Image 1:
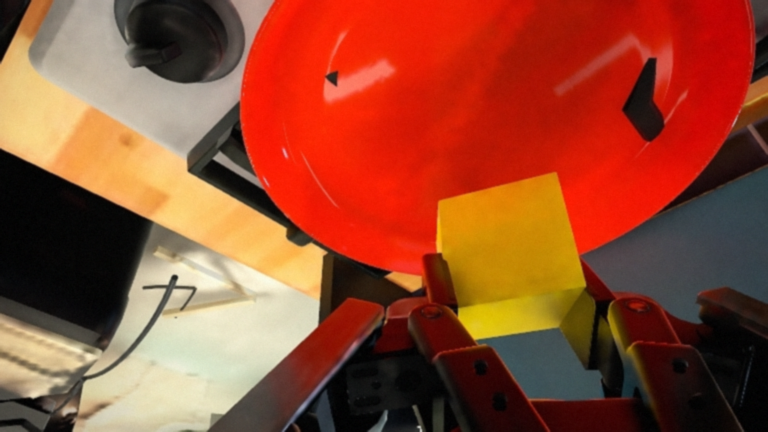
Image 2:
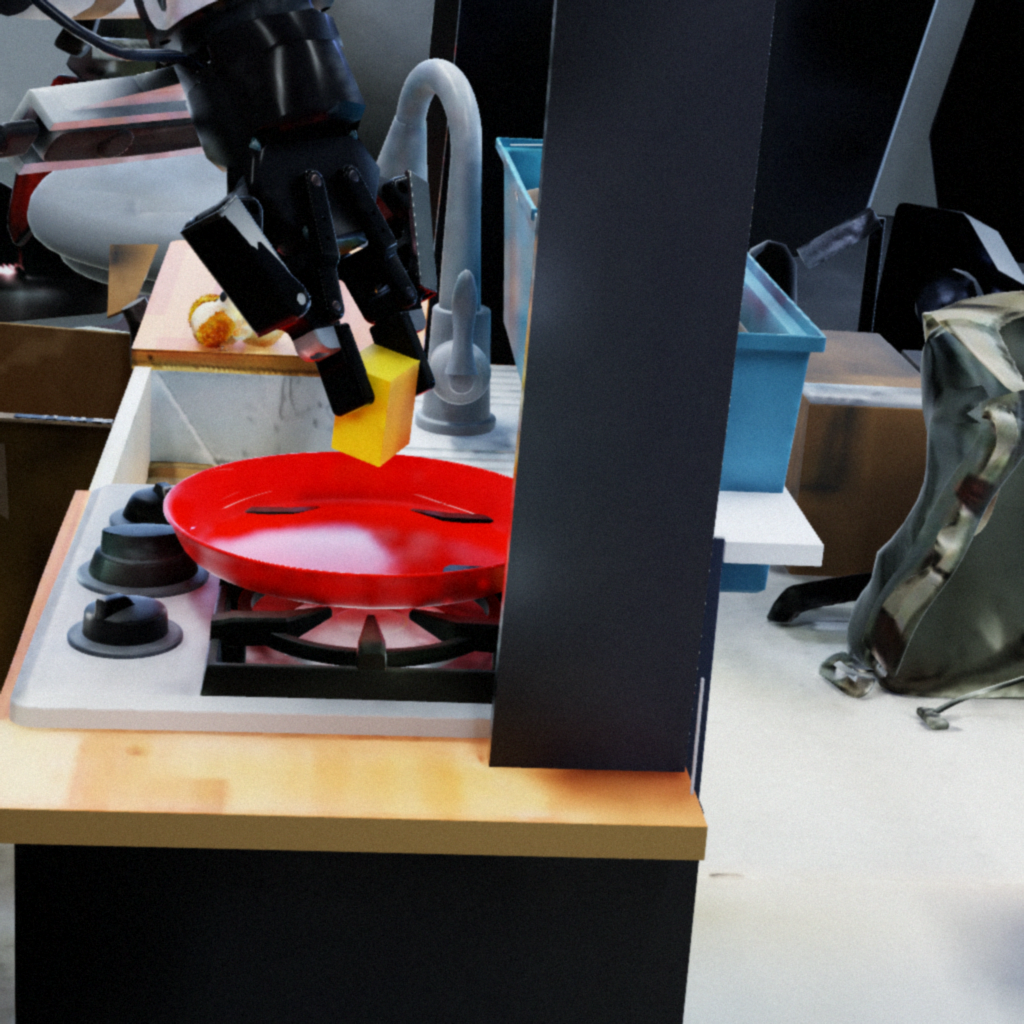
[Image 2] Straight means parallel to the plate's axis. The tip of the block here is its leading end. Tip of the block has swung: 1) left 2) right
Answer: 1
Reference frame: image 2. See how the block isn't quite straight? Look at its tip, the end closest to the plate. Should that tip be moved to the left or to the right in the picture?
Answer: Right
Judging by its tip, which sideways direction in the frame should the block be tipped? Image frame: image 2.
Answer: Right
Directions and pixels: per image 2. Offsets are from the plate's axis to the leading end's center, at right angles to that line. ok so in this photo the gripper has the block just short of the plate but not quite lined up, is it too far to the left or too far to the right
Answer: too far to the right
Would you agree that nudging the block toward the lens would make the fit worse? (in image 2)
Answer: Yes
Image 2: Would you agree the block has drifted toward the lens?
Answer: Yes
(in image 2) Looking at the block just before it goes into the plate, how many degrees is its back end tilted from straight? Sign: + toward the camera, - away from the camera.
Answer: +3°
